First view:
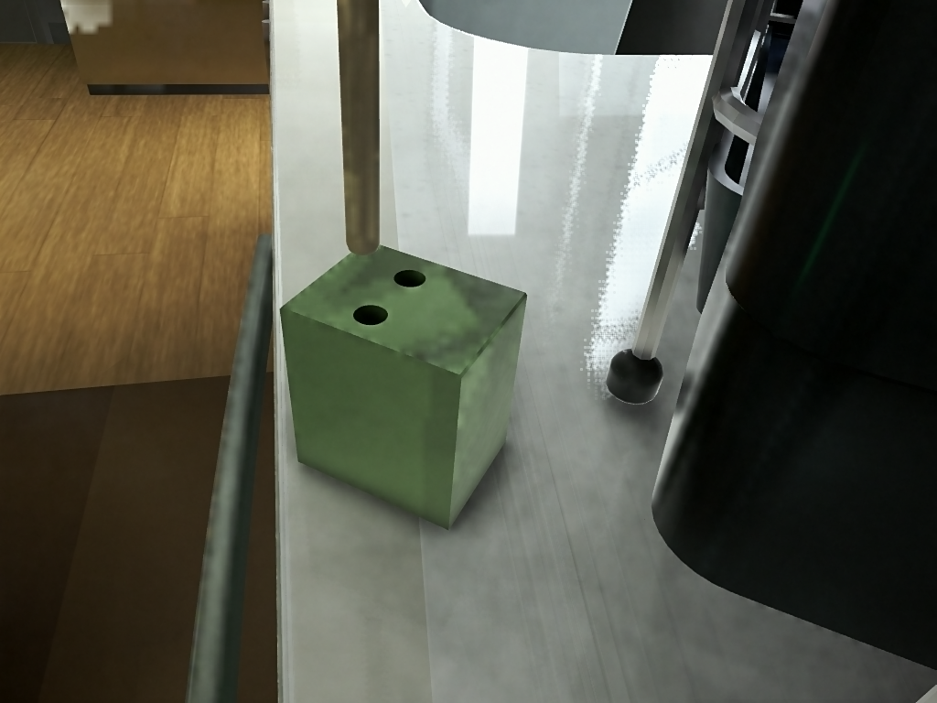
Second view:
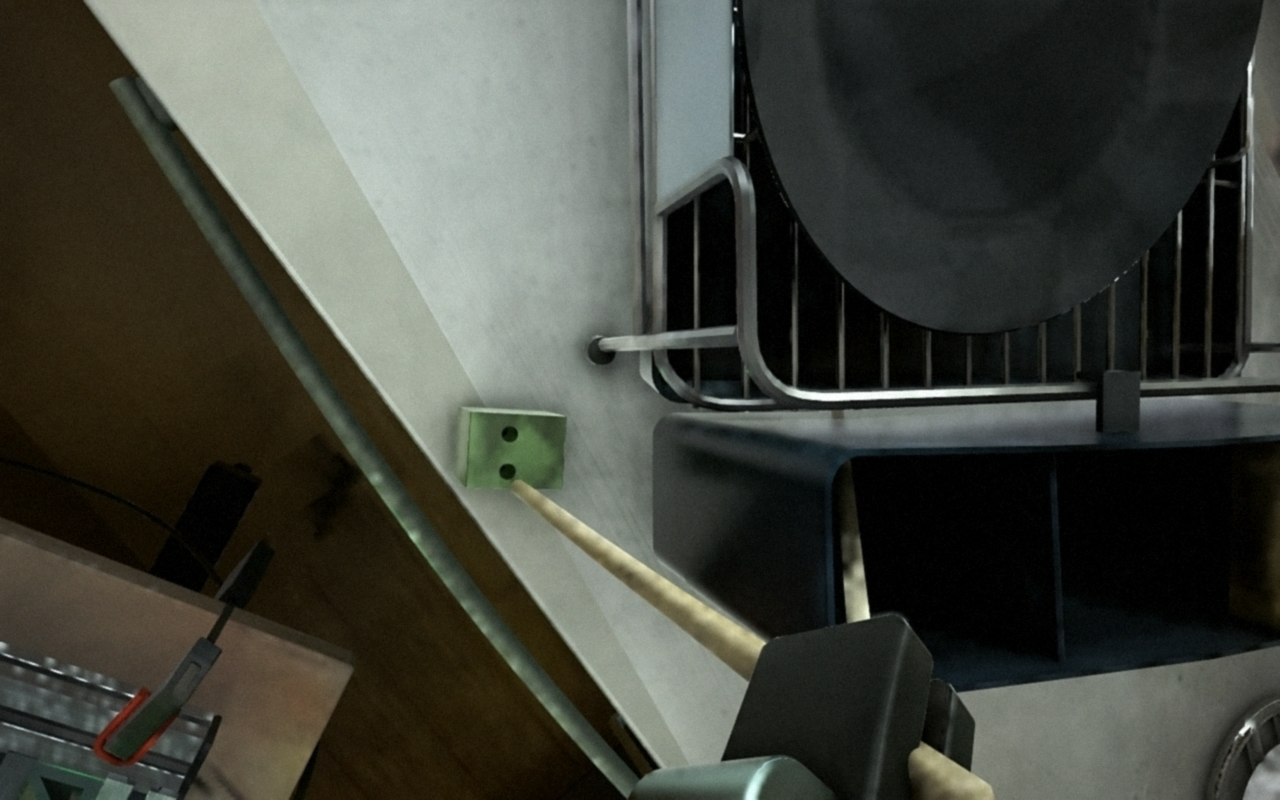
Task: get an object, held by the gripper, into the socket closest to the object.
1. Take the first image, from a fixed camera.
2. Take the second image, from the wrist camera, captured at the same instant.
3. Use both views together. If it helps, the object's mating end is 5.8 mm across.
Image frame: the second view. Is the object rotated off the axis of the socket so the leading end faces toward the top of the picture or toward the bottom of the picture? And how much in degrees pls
0°

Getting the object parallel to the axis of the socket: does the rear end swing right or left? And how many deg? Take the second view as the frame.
1° left

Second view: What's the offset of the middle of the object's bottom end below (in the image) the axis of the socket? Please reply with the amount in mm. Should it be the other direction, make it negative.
4

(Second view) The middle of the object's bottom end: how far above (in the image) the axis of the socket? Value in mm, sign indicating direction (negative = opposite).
-4
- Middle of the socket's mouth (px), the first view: (370, 314)
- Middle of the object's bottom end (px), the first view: (363, 249)
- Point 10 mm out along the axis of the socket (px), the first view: (369, 271)
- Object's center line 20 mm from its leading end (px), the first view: (361, 139)
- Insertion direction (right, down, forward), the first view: [-0.07, 0.78, 0.63]
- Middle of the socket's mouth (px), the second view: (507, 471)
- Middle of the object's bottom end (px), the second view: (517, 486)
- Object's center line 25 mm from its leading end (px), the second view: (530, 496)
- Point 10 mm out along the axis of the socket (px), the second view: (511, 474)
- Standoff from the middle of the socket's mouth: 17 mm
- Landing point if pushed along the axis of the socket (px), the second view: (509, 480)
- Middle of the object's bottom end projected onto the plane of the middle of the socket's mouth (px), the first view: (365, 326)
